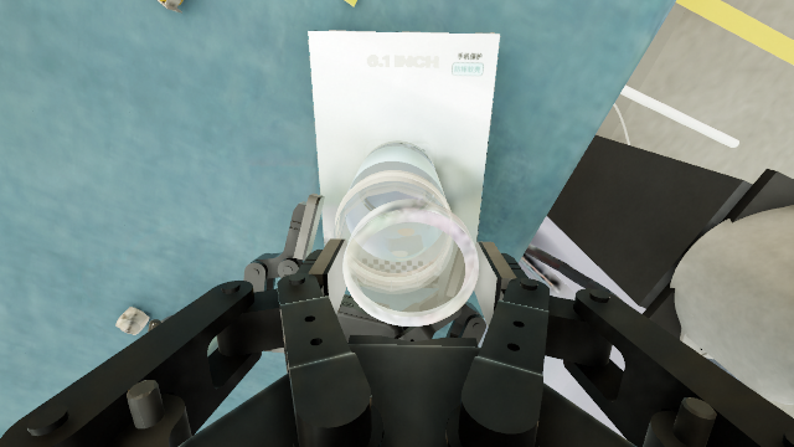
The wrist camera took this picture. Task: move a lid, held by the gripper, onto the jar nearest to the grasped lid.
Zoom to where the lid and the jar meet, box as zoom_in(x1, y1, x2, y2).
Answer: zoom_in(290, 90, 550, 350)
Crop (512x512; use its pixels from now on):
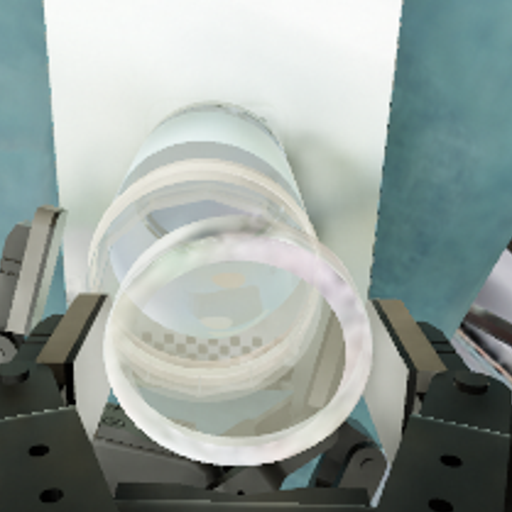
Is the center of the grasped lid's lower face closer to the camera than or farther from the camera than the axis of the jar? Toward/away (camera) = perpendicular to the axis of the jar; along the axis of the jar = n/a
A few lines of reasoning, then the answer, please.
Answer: Leading end at (237, 334), jar at (202, 298)
Gap along the axis ≈ 1.5 mm
Pushed straight on, it lands at (237, 331)
Its miss has a component of 32.2 px farther from the camera
Scale that way ≈ 4.04 px/mm
Offset = 32.2 / 4.04 = 8.0 mm
Answer: farther
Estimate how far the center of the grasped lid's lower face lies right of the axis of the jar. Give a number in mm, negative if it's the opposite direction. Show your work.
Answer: Leading end at (237, 334), jar at (202, 298)
Gap along the axis ≈ 1.5 mm
Pushed straight on, it lands at (237, 331)
Its miss has a component of 34.6 px right
Scale that way ≈ 4.55 px/mm
Offset = 34.6 / 4.55 = 7.6 mm
Answer: 7.6
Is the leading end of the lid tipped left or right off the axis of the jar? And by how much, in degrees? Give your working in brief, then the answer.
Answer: Leading end at (237, 334)
10 mm back along its center line: (237, 357)
If it were straight, that would be at (238, 357)
The difference has a component of 0.4 px left
At about 4.84 px/mm, that's 0.4 / 4.84 = 0.1 mm
Its back end leans asin(0.1 / 10) = 1° that way, so its leading end points right
Answer: right, 1°
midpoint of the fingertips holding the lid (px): (237, 342)
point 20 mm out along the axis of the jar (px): (200, 344)
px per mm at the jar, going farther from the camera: 4.1
